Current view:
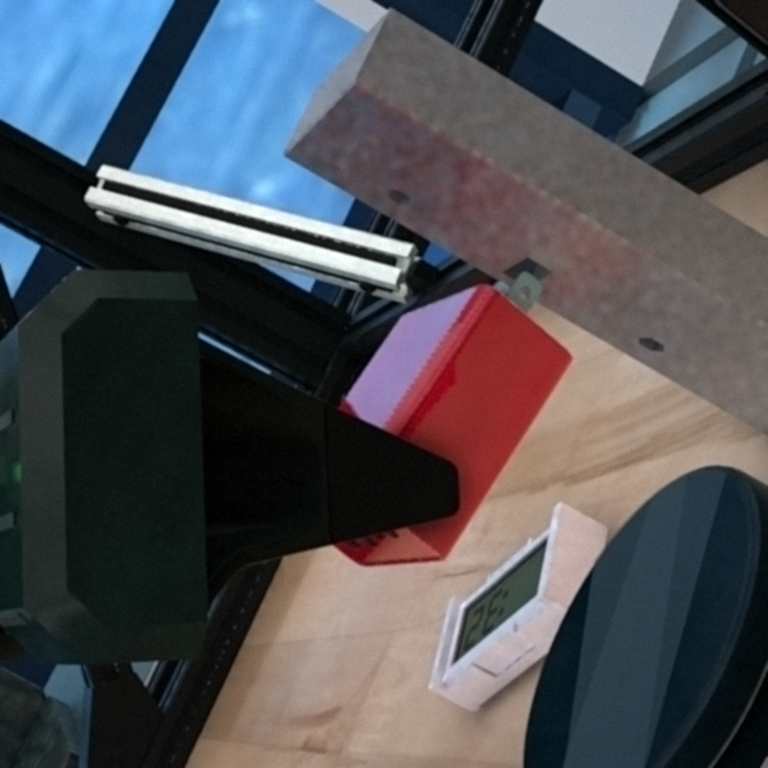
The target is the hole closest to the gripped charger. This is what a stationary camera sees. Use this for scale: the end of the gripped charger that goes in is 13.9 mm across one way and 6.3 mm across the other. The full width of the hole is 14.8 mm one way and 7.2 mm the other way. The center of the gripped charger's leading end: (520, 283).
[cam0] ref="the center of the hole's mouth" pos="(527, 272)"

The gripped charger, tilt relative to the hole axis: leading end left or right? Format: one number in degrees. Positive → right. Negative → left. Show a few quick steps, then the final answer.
Leading end at (520, 283)
30 mm back along its center line: (453, 384)
If it were straight, that would be at (470, 396)
The difference has a component of 20.8 px left
At about 4.45 px/mm, that's 20.8 / 4.45 = 4.7 mm
Its rear end leans asin(4.7 / 30) = 9° that way, so its leading end points right
So: +9
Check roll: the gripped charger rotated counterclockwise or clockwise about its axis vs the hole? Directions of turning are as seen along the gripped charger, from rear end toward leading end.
Clockwise
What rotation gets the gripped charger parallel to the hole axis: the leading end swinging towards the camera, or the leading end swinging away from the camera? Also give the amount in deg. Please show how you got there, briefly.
If it were straight, the gripped charger would be seen about 67° from end-on
It's seen about 65° from end-on
Its rear end leans 67 - 65 = 2° towards the camera, so its leading end points away from the camera
So: Towards, 2 degrees
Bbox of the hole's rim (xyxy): [501, 257, 554, 287]
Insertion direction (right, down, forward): [0.40, -0.86, 0.31]
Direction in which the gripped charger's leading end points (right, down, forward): [0.53, -0.78, 0.34]
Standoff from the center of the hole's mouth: 3.2 mm
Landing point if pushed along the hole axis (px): (525, 271)
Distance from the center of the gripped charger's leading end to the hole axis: 0.5 mm
